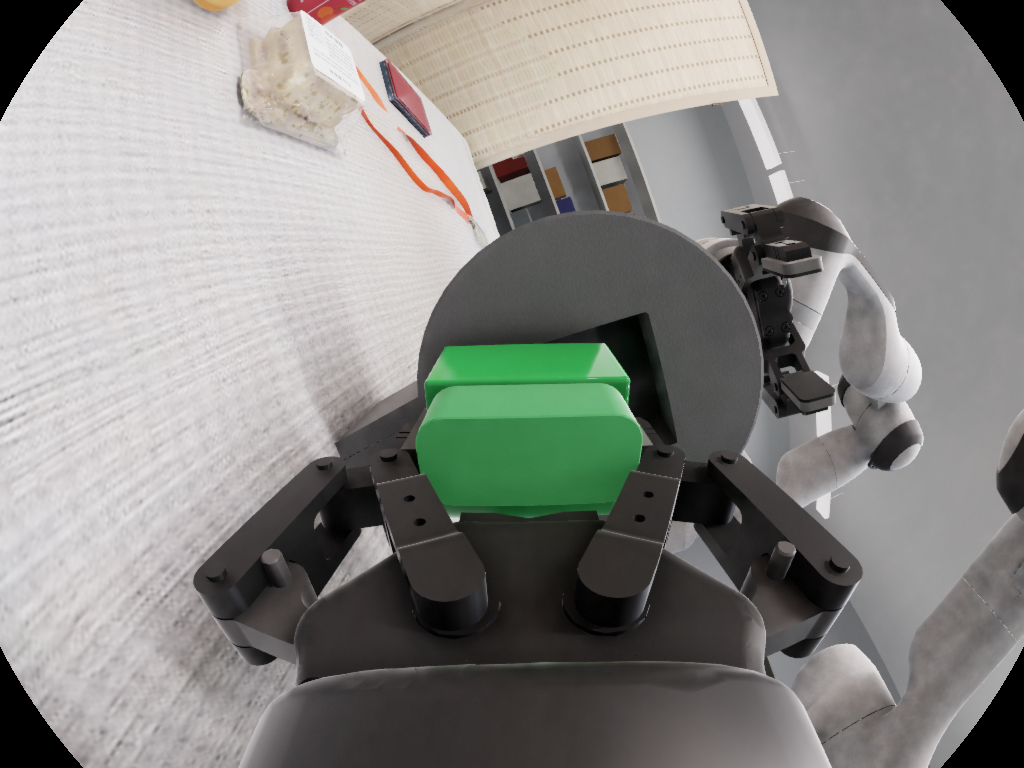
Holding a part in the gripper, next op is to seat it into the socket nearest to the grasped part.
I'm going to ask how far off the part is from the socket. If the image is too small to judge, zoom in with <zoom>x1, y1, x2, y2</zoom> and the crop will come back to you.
<zoom>250, 198, 820, 768</zoom>
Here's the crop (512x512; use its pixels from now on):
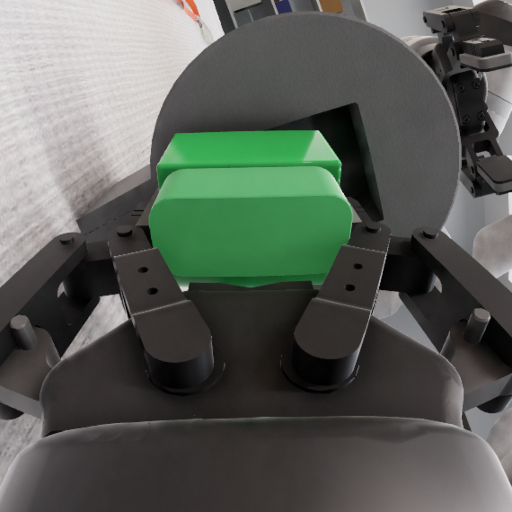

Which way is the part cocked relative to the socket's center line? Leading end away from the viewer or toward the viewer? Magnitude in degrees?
2° toward

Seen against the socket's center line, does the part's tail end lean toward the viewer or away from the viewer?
away

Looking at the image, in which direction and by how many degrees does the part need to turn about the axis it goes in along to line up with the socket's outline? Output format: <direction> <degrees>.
counterclockwise 19

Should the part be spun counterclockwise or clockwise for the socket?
Counterclockwise

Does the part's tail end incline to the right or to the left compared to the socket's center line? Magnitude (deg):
6° right

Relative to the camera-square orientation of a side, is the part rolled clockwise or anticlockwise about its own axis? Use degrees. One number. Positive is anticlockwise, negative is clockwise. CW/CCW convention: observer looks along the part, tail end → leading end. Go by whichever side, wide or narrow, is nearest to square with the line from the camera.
-2

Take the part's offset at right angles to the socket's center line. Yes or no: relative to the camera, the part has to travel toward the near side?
Yes
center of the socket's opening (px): (310, 183)
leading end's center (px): (248, 198)
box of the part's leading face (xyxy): [173, 130, 320, 254]
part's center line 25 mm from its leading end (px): (249, 226)
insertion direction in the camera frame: [0.12, -0.34, 0.93]
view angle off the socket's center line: 23°
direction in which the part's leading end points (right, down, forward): [0.01, -0.37, 0.93]
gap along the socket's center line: 15.2 mm
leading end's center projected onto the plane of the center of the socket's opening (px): (251, 185)
